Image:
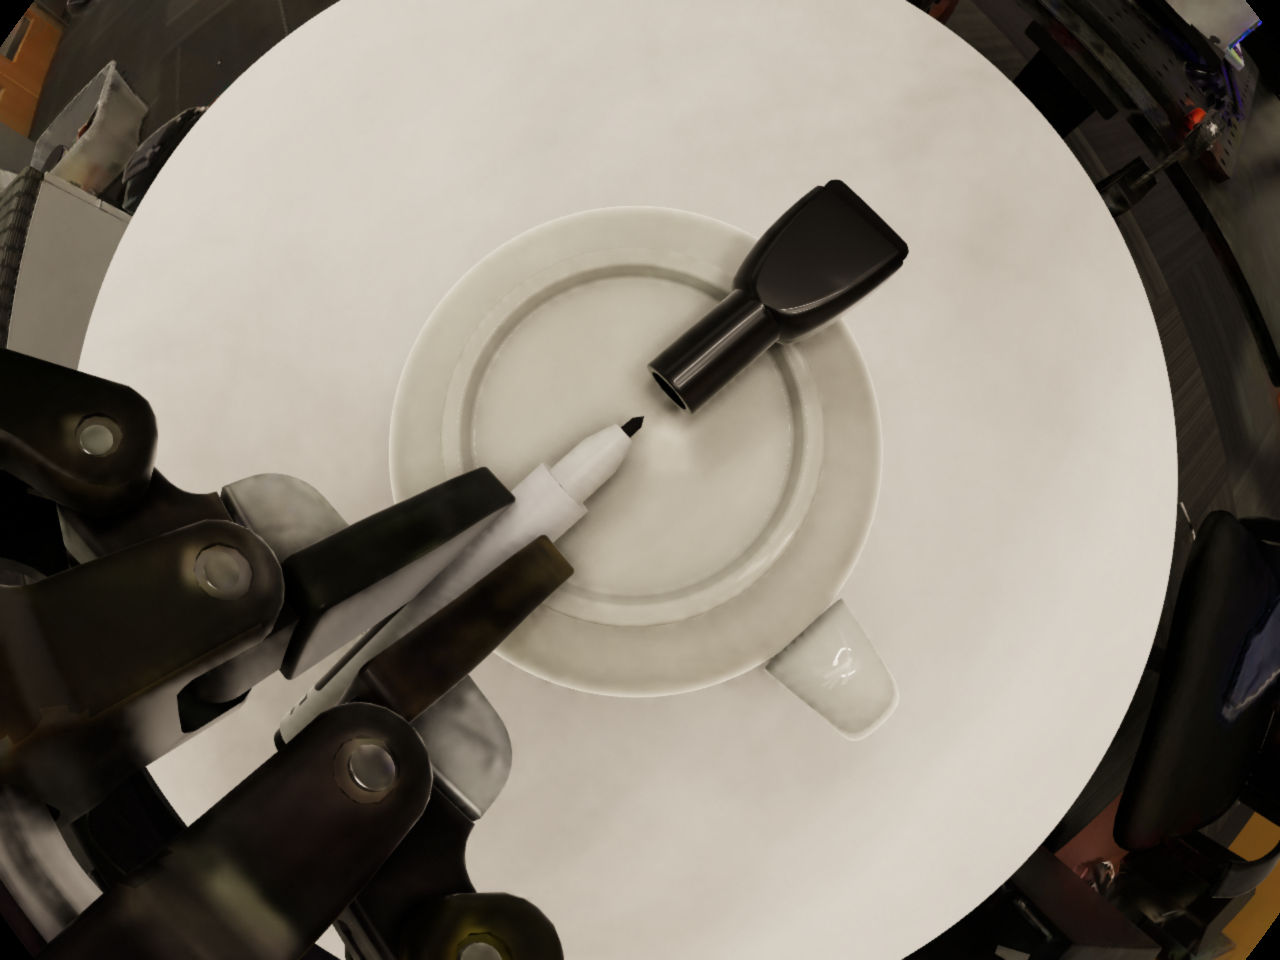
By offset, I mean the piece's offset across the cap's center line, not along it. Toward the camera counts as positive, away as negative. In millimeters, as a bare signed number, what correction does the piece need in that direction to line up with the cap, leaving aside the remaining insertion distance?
2
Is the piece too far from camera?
Yes
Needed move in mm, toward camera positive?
2 mm
